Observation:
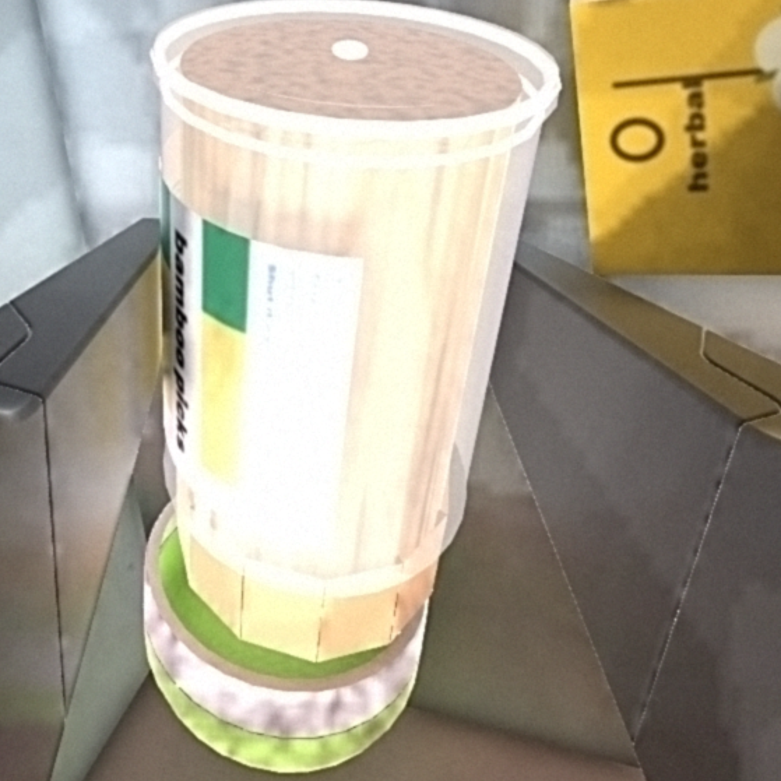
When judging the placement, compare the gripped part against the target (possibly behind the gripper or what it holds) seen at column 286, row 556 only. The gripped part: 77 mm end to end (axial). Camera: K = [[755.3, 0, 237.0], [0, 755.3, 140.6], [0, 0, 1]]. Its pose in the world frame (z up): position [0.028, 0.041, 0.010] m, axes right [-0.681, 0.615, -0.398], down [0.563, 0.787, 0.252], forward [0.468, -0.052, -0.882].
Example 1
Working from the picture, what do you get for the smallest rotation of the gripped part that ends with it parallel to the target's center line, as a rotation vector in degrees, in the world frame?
[5, -5, 2]
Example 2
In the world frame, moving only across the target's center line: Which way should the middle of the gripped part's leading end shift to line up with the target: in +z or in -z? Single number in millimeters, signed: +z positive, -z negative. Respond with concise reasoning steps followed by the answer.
Move right ≈ -2.7 mm, along [-0.68, 0.68, -0.26]
Move away from the camera ≈ 3.0 mm, along [0.19, -0.18, -0.97]
z: -2.7 × -0.26 + 3.0 × -0.97 = -2.2 mm
=> -2.2
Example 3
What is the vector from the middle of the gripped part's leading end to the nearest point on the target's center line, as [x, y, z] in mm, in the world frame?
[2.4, -2.4, -2.2]
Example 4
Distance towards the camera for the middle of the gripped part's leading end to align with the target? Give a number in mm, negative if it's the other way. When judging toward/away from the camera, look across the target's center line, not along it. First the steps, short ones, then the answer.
Leading end at [306, 527], target at [286, 556]
Gap along the axis ≈ 9.0 mm
Pushed straight in, it lands at [301, 574]
Its miss has a component of 15.3 px towards the camera
Scale that way ≈ 5.16 px/mm
Offset = 15.3 / 5.16 = 3.0 mm
=> -3.0
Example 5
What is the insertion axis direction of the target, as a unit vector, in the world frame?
[0.71, 0.71, 0.00]
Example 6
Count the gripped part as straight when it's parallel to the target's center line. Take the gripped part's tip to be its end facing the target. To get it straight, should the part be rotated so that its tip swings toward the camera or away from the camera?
Toward the camera
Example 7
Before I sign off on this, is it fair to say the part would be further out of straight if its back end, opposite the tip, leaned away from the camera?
No
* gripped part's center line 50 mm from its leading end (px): [331, 250]
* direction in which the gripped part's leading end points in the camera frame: [-0.03, 0.91, 0.41]
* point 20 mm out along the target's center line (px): [294, 452]
